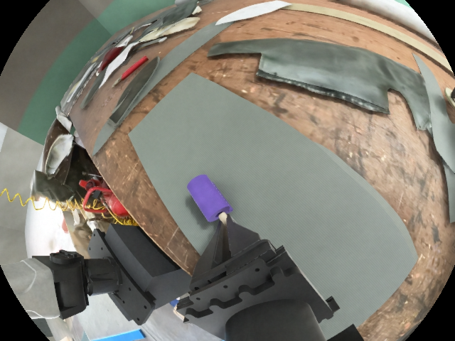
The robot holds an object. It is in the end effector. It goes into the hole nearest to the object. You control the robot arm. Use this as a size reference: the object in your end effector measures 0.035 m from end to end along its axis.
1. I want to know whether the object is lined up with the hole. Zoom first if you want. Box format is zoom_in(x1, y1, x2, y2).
zoom_in(190, 180, 290, 280)
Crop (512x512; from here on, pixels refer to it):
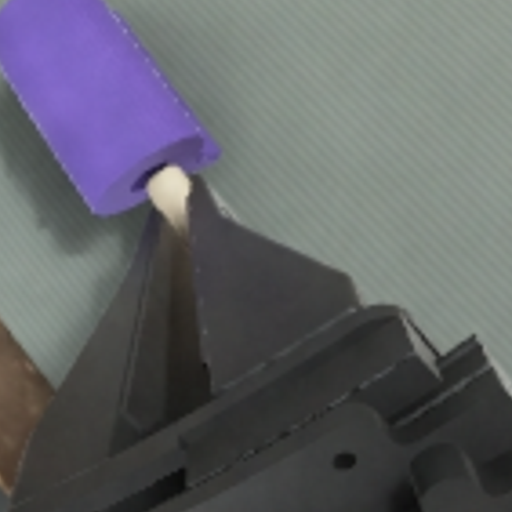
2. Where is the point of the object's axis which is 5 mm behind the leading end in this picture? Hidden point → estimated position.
(173, 193)
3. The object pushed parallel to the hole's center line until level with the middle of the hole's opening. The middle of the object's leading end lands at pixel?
(157, 171)
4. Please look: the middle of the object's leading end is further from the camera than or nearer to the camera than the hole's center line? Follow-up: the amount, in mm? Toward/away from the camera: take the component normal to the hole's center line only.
Hard to tell from this view: probably between 2.0 mm nearer and 10.0 mm further. I'd look again from closer, or from another side.
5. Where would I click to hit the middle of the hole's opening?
(150, 176)
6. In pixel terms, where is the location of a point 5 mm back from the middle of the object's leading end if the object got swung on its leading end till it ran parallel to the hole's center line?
(173, 193)
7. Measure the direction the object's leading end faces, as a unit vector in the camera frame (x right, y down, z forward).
[-0.56, -0.71, 0.43]
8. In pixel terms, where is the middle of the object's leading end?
(159, 173)
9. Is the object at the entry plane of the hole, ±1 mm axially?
yes
